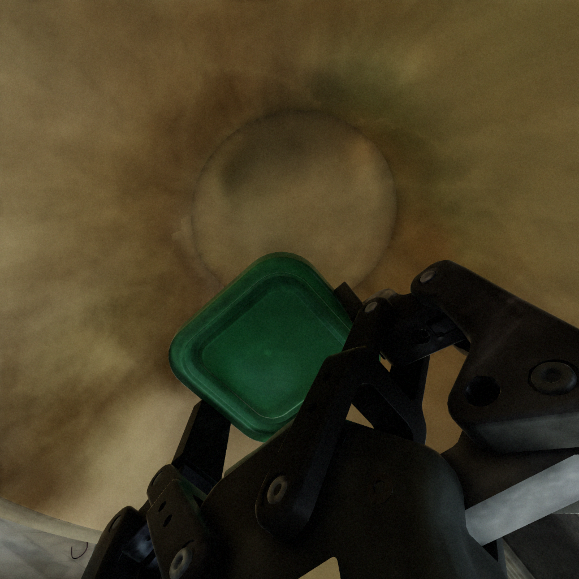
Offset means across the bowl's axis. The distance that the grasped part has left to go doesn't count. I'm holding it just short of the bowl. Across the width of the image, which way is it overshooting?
To the left.
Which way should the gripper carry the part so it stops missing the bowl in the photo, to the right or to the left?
It should carry it to the right.
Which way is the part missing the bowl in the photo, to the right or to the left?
It's missing it to the left.
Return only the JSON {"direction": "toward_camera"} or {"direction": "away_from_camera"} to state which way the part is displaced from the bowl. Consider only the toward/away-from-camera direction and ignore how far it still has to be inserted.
{"direction": "away_from_camera"}
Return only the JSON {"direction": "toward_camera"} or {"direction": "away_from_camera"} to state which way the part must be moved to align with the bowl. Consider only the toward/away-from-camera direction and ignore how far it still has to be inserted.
{"direction": "toward_camera"}
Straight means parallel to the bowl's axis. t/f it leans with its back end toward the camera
true
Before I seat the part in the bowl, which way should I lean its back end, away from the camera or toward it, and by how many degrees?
Away from the camera, by 15 degrees.
